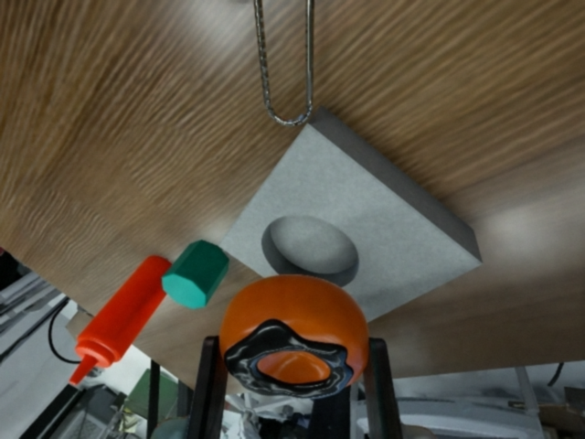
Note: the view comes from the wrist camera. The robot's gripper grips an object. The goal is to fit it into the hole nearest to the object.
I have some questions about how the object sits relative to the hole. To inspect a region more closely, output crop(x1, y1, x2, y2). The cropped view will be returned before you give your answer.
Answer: crop(170, 100, 480, 410)
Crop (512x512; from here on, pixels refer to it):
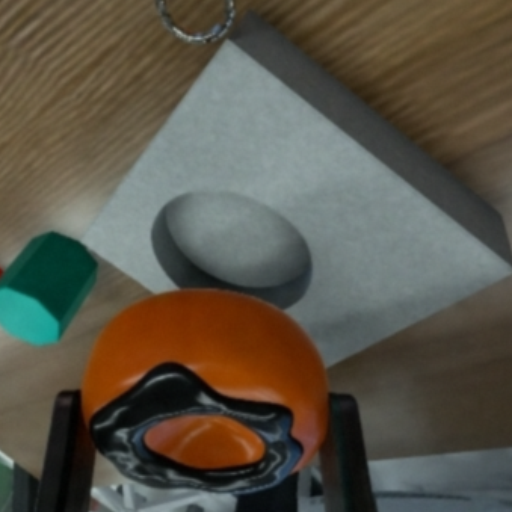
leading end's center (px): [207, 353]
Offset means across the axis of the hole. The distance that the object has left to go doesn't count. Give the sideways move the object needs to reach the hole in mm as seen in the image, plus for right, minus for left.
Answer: -4 mm
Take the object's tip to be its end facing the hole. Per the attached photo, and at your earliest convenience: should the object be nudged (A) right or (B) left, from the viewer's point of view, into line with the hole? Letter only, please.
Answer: B
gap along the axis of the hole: 53 mm
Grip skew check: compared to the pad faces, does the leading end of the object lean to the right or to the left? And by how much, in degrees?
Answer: 0.1° right
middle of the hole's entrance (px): [228, 258]
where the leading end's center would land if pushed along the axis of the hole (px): [250, 228]
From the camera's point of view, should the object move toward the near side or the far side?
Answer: Toward the far side.
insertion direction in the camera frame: [0.29, -0.58, 0.76]
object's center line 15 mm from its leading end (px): [206, 406]
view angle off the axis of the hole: 45.5°
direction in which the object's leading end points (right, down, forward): [0.03, -0.61, 0.79]
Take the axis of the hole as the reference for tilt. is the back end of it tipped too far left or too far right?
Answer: right
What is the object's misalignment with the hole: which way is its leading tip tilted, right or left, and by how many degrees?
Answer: Left, 14.8 degrees
